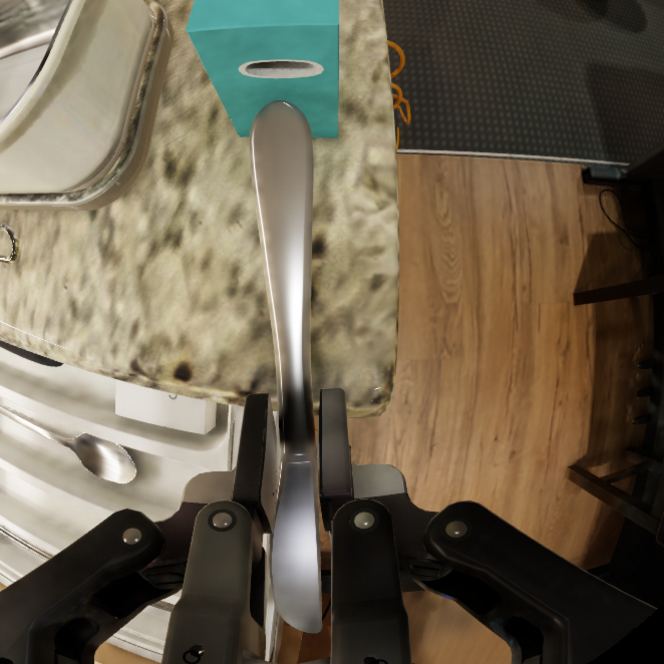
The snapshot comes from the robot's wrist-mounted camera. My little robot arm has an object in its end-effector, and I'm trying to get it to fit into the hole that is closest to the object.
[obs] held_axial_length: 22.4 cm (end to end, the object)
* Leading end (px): [278, 100]
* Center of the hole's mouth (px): [280, 69]
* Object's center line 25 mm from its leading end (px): [282, 179]
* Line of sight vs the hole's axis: 54°
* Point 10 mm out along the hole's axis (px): [277, 97]
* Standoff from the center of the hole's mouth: 6 mm
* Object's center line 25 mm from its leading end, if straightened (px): [271, 175]
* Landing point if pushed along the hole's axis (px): [279, 85]
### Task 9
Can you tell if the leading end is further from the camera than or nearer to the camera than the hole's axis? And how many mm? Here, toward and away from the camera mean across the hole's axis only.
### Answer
Further, 9 mm
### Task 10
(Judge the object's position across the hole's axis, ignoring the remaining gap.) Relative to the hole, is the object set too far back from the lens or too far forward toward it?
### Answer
Too far back from the lens, 9 mm.
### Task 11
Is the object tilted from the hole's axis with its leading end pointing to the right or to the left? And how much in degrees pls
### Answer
Left, 7°
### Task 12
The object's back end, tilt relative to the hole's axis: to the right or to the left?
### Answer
Right
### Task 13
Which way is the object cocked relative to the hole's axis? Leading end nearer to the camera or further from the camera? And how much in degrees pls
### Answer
Nearer, 9°
